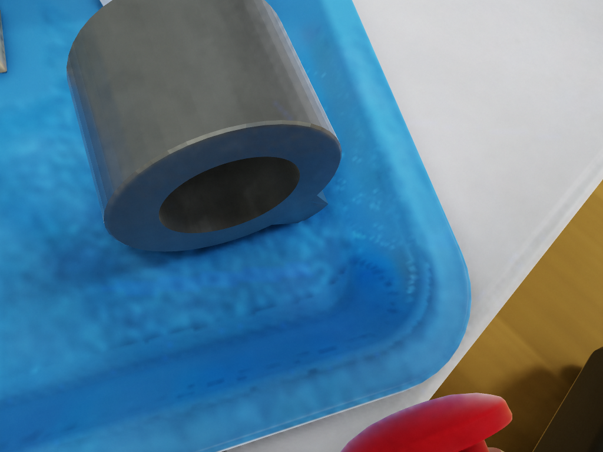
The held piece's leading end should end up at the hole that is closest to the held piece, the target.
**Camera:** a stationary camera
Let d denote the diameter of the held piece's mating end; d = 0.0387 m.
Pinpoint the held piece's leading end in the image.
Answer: [408, 408]
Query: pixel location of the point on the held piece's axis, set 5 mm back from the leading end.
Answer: [418, 432]
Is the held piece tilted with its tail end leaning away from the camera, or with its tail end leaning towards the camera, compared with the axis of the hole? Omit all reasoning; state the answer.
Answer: towards
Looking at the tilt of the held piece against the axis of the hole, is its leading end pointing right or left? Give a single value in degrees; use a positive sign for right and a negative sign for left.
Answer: 2
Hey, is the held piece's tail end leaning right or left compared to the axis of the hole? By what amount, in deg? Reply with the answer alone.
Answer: 2° left
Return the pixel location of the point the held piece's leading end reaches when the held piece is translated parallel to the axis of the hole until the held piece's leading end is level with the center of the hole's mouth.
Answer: [296, 156]
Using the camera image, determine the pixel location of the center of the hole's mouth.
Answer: [232, 199]
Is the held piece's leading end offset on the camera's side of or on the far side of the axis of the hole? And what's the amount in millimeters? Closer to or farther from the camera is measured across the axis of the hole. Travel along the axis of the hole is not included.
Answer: 10.3 mm to the camera's side
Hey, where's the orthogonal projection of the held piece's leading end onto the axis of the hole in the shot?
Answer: [321, 438]
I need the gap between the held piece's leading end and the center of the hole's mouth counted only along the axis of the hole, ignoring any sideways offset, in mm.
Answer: 67.6
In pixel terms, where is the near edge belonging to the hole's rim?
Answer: [212, 167]
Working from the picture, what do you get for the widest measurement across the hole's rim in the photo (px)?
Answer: 148
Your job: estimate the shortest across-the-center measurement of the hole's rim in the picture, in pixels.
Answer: 62
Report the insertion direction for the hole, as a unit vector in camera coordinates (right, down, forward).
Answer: [-0.37, -0.88, 0.31]
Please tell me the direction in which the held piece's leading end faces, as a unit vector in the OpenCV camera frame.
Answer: [-0.33, -0.86, 0.38]
